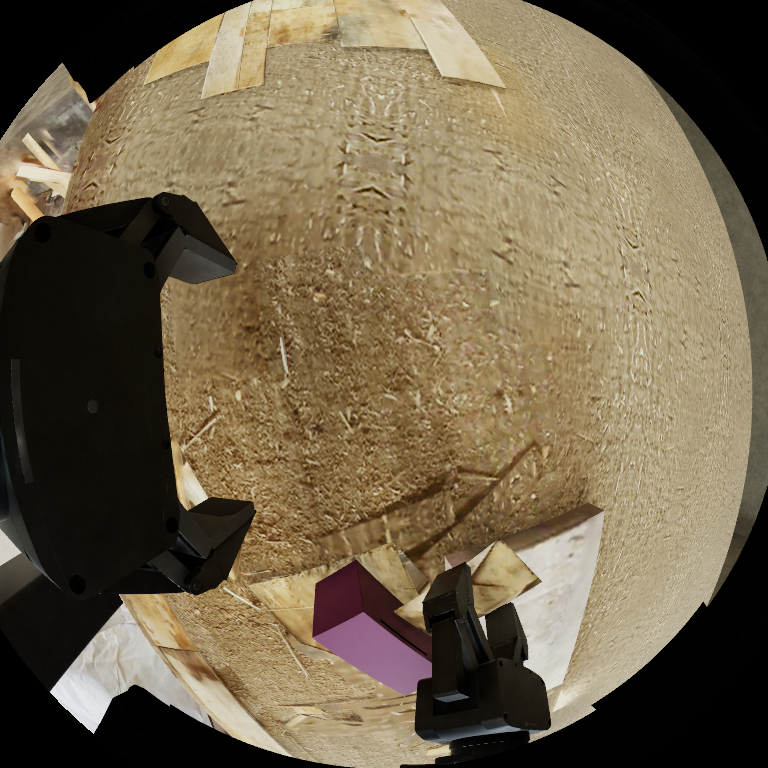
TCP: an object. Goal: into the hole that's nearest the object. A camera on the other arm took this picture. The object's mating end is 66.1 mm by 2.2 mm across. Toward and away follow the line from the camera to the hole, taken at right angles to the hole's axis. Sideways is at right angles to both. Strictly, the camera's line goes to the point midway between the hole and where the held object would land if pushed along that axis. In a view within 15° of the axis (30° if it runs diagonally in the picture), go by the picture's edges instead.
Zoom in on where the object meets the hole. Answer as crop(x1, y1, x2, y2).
crop(350, 500, 560, 710)
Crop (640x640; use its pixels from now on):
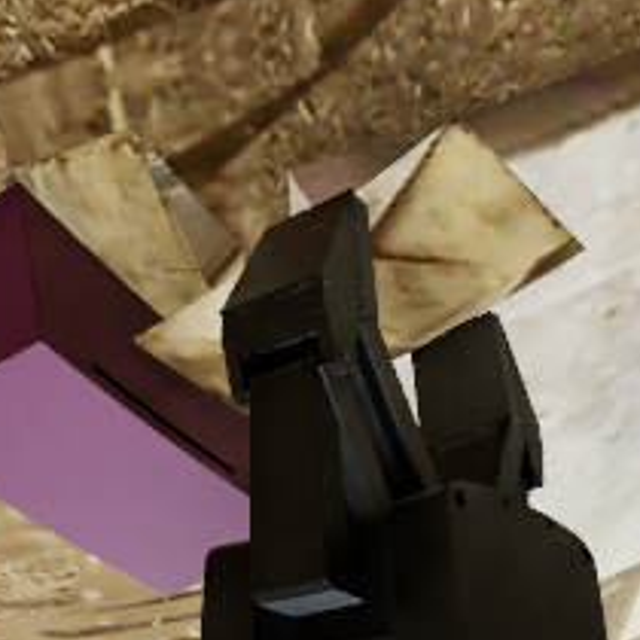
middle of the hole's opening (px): [168, 425]
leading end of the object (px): [199, 384]
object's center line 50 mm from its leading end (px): [347, 306]
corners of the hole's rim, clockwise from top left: [90, 360], [234, 470], [237, 478], [92, 369]
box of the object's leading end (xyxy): [133, 338, 259, 422]
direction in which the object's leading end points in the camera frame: [-0.77, 0.63, 0.10]
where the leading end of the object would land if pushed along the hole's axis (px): [189, 390]

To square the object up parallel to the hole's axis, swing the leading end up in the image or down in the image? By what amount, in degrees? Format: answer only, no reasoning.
down, 5°

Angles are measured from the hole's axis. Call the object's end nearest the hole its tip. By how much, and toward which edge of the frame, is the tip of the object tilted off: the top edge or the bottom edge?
5° toward the top edge

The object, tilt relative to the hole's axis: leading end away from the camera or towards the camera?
away

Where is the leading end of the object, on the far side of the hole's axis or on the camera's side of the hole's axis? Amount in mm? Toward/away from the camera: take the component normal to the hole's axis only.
Can't tell exactly from this view: somewhere between 26 mm to the far side and 37 mm to the far side. I'd look again from closer, or from another side.
